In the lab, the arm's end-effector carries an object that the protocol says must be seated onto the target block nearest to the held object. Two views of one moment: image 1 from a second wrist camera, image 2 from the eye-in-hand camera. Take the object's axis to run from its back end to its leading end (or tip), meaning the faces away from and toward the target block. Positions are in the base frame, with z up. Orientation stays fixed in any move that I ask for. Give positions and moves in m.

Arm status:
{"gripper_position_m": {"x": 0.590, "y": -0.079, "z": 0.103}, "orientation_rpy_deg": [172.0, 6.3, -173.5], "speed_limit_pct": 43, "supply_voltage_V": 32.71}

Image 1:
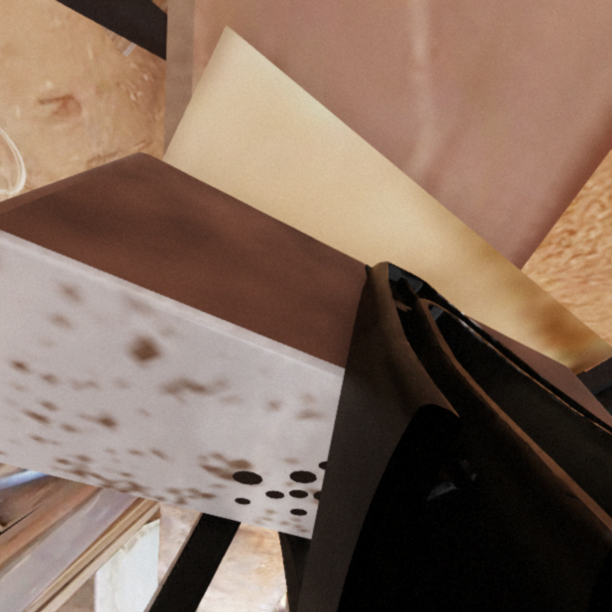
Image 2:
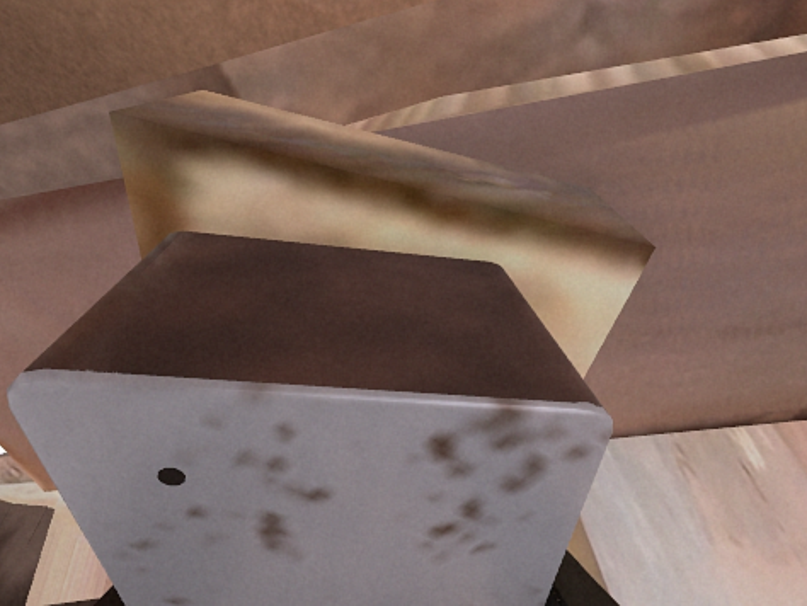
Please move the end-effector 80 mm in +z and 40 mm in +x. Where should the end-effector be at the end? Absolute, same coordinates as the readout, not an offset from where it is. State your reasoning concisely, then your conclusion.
Now at {"x": 0.590, "y": -0.079, "z": 0.103}
Move by {"x": 0.040, "y": 0.000, "z": 0.080}
x: 0.590 + 0.040 = 0.630
y: -0.079 + 0.000 = -0.079
z: 0.103 + 0.080 = 0.183
Answer: {"x": 0.630, "y": -0.079, "z": 0.183}

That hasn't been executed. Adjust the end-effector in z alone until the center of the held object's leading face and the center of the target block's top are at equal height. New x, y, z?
{"x": 0.590, "y": -0.079, "z": 0.093}
